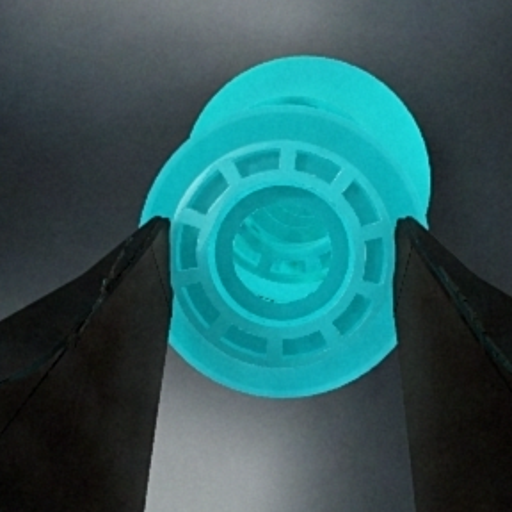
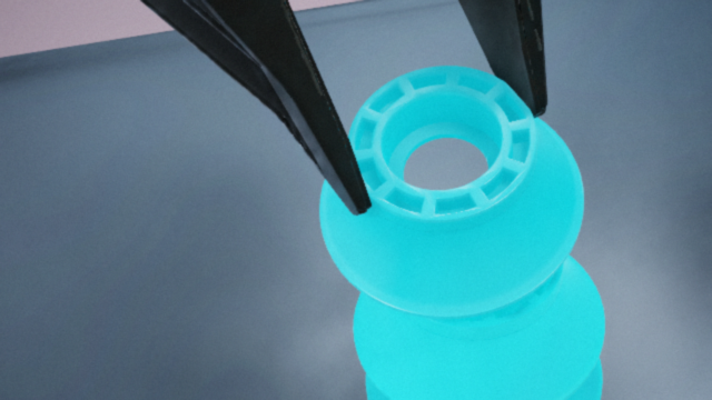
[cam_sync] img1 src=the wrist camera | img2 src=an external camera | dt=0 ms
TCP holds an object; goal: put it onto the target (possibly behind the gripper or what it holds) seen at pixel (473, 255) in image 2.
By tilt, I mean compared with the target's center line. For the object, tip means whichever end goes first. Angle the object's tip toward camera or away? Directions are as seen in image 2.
toward

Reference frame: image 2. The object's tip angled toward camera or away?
away

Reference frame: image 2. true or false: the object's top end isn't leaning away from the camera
true

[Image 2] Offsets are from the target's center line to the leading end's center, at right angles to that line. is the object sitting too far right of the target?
no

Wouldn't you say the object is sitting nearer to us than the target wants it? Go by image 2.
No

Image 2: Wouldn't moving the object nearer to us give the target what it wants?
Yes

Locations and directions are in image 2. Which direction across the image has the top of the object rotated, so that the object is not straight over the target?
Left

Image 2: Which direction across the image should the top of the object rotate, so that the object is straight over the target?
Right
